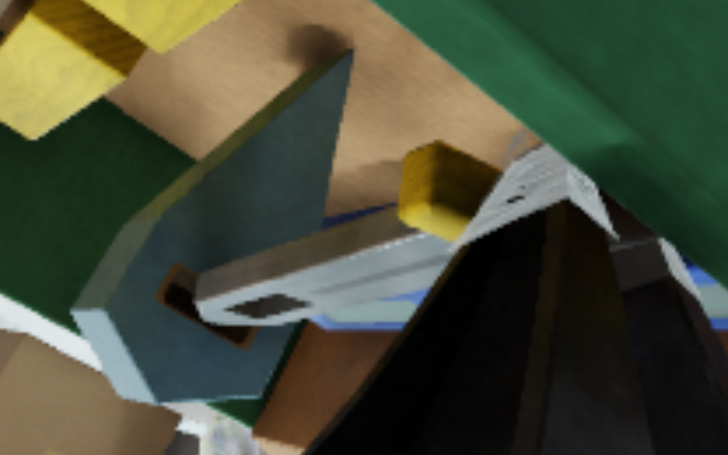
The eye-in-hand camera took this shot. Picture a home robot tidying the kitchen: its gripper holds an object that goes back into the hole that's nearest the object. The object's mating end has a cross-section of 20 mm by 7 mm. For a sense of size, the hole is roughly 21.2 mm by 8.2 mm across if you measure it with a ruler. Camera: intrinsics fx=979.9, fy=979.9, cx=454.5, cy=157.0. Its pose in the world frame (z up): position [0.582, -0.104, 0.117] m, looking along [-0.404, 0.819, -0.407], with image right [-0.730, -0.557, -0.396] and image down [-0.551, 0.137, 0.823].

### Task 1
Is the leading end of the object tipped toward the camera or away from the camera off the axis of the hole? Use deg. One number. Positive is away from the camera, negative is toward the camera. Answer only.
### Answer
-9
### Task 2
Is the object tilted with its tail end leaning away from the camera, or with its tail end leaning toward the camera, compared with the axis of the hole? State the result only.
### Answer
away
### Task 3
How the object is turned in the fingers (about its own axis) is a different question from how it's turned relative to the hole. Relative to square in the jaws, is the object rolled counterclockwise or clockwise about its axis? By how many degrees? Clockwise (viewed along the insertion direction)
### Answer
counterclockwise, 14°
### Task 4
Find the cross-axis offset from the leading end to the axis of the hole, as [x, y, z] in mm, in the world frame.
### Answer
[-0.4, 0.0, -0.2]
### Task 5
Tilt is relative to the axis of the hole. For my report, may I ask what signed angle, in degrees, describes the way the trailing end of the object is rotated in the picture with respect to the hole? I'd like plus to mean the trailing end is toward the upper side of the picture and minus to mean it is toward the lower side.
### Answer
+7°
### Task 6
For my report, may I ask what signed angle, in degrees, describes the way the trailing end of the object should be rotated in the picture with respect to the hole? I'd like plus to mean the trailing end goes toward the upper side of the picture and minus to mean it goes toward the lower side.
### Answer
-7°
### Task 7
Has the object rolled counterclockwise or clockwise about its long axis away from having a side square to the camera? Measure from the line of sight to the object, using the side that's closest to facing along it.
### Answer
clockwise
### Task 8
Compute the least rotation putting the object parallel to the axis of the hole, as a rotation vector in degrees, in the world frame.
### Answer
[-11, 0, 4]
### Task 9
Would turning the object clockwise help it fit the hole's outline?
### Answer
Yes.
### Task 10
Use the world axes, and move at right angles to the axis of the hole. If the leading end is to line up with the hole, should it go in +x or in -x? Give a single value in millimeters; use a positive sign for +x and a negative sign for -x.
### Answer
-0.4
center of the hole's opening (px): (211, 307)
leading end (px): (212, 307)
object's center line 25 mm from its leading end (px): (274, 288)
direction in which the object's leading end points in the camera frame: [-0.67, 0.25, 0.69]
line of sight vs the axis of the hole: 20°
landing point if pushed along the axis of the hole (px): (209, 307)
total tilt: 12°
